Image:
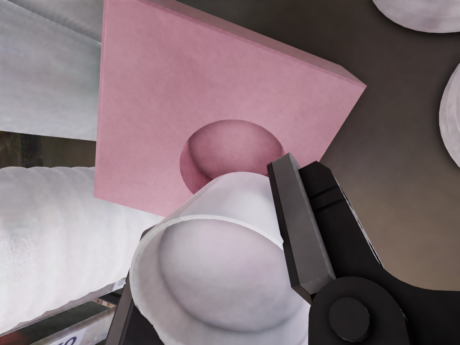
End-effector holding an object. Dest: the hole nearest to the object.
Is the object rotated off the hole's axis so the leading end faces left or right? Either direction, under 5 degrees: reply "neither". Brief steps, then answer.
Leading end at (245, 225)
30 mm back along its center line: (223, 286)
If it were straight, that would be at (245, 311)
The difference has a component of 22.7 px left
At about 4.06 px/mm, that's 22.7 / 4.06 = 5.6 mm
Its rear end leans asin(5.6 / 30) = 11° that way, so its leading end points right
=> right

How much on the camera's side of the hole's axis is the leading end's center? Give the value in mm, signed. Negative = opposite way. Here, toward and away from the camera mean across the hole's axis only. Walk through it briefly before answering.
Leading end at (245, 225), hole at (232, 169)
Gap along the axis ≈ 31.4 mm
Pushed straight in, it lands at (246, 174)
Its miss has a component of 3.6 px farther from the camera
Scale that way ≈ 1.87 px/mm
Offset = 3.6 / 1.87 = 1.9 mm
=> -1.9

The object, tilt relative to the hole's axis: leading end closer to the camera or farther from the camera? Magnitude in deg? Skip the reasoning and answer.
16 degrees farther
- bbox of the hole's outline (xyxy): [179, 119, 286, 210]
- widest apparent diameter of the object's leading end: 115 px
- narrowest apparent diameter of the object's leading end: 100 px
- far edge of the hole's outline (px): (231, 210)
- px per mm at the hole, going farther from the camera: 1.9
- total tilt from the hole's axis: 19 degrees
